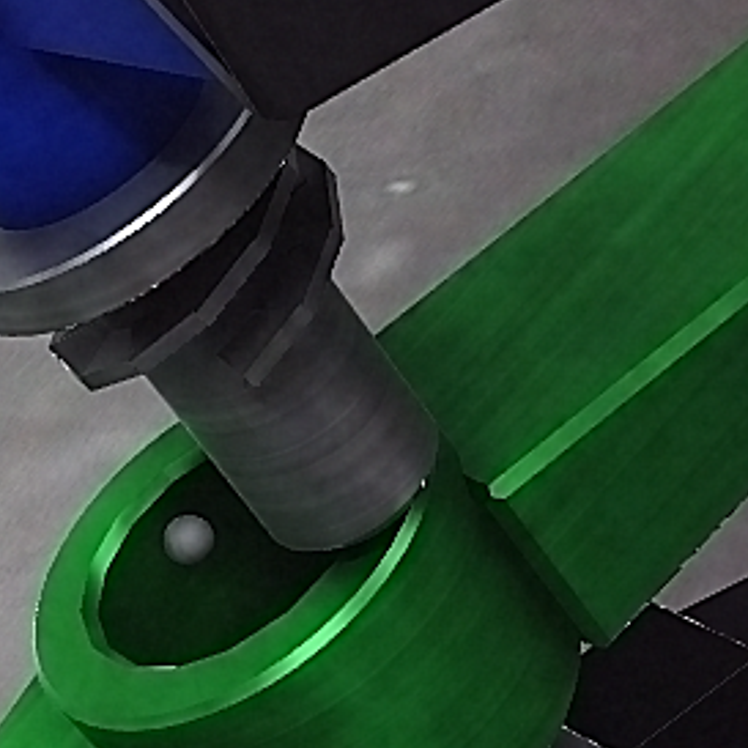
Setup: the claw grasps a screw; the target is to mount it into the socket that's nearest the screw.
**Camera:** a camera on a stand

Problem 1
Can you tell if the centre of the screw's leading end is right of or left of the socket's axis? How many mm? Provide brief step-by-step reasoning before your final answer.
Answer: Leading end at (363, 492), socket at (222, 538)
Gap along the axis ≈ 0.7 mm
Pushed straight in, it lands at (368, 499)
Its miss has a component of 137.8 px right
Scale that way ≈ 16.22 px/mm
Offset = 137.8 / 16.22 = 8.5 mm
Answer: 8.5 mm right

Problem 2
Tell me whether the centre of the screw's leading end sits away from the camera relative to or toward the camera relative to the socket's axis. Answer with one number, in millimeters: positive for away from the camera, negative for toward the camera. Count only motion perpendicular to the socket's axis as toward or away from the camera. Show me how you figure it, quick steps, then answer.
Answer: Leading end at (363, 492), socket at (222, 538)
Gap along the axis ≈ 0.7 mm
Pushed straight in, it lands at (368, 499)
Its miss has a component of 61.5 px toward the camera
Scale that way ≈ 8.99 px/mm
Offset = 61.5 / 8.99 = 6.8 mm
Answer: -6.8

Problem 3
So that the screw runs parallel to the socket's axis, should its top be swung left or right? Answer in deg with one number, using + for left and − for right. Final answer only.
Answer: +1
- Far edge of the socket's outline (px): (171, 471)
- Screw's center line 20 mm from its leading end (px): (189, 263)
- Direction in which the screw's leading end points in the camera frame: [0.59, 0.62, 0.52]
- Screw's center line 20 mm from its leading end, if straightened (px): (186, 267)
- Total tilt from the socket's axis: 1°
